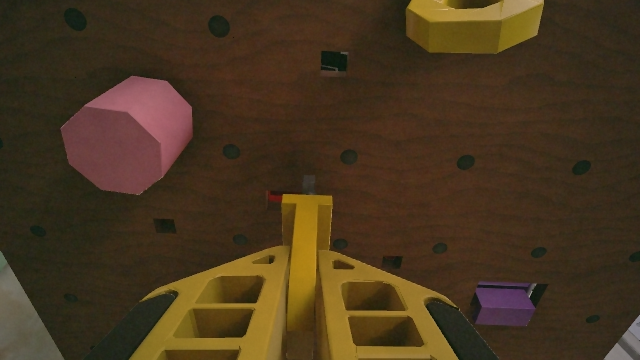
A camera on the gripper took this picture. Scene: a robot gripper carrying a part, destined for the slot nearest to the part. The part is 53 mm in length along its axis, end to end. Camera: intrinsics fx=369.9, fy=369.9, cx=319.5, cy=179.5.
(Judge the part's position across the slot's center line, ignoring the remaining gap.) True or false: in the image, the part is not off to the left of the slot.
True
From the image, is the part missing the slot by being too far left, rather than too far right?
No
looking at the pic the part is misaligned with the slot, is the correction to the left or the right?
to the left
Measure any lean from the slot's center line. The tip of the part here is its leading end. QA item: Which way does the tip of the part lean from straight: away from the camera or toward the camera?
The tip leans 4° toward the camera.
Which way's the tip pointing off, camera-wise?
Toward the camera.
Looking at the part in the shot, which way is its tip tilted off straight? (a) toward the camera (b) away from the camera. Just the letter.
a
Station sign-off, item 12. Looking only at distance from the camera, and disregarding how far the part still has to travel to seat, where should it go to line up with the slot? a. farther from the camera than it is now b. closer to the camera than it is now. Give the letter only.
a
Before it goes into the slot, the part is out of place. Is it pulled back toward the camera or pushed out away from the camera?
Pulled back
